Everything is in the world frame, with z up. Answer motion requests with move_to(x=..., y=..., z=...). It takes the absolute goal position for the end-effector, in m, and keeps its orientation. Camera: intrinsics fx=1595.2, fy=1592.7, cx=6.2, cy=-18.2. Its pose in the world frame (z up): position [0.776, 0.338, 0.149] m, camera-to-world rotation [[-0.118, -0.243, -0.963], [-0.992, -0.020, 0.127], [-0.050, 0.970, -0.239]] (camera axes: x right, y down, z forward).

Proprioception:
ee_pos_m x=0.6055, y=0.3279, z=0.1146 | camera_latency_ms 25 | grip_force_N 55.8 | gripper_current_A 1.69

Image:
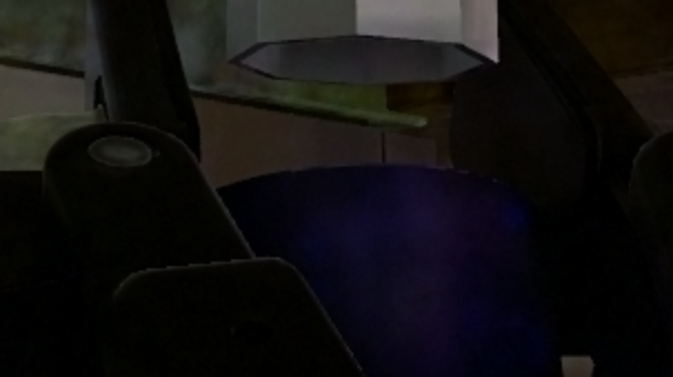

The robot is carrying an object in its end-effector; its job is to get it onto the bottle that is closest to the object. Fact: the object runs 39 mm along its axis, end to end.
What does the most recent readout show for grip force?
55.8 N
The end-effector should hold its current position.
move_to(x=0.6055, y=0.3279, z=0.1146)
